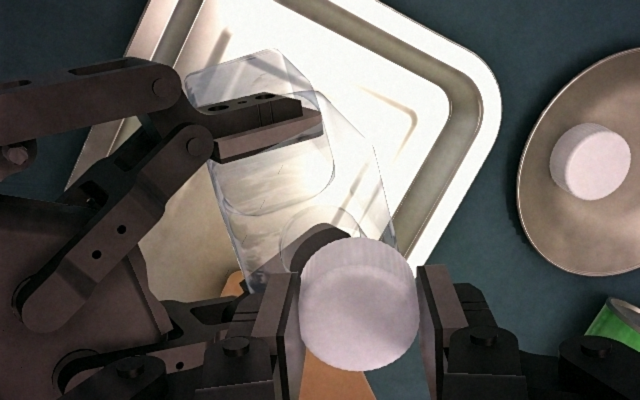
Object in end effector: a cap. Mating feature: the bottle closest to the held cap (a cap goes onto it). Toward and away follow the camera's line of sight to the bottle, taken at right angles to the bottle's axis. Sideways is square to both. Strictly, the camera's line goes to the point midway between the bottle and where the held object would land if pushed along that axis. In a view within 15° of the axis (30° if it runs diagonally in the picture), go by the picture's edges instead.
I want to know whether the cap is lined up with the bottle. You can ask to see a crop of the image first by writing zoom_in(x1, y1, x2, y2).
zoom_in(190, 100, 460, 370)
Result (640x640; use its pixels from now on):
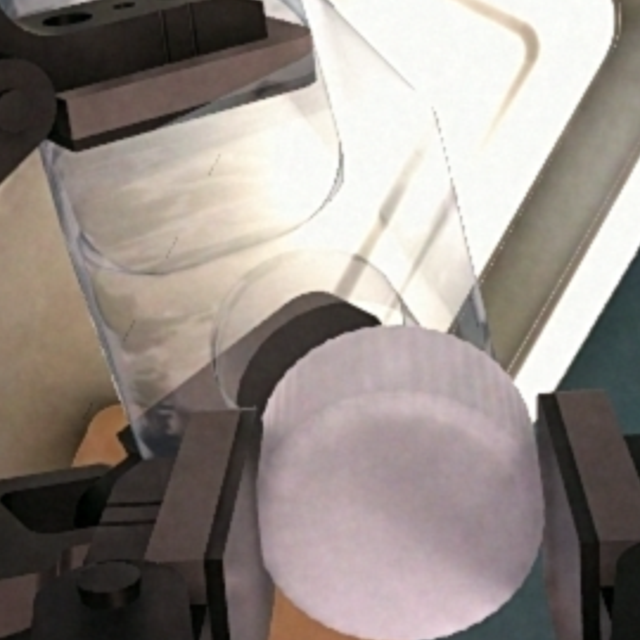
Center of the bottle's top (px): (307, 339)
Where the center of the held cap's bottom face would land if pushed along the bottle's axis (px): (333, 337)
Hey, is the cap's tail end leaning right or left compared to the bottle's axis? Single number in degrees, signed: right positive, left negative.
-14
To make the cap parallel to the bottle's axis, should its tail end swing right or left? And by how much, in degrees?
Right, 14°
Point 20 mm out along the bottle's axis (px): (350, 418)
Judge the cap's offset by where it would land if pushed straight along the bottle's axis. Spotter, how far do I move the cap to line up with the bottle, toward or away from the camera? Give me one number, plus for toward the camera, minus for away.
+1.6 mm
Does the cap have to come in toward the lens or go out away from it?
in
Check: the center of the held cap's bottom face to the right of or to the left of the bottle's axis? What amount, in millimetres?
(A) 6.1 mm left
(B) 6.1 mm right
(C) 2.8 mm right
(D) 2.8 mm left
C
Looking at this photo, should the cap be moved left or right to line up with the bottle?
It should be moved left.
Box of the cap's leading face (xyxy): [258, 322, 534, 564]
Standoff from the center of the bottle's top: 27.0 mm
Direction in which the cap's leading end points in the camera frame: [0.04, -0.39, 0.92]
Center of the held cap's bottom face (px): (396, 447)
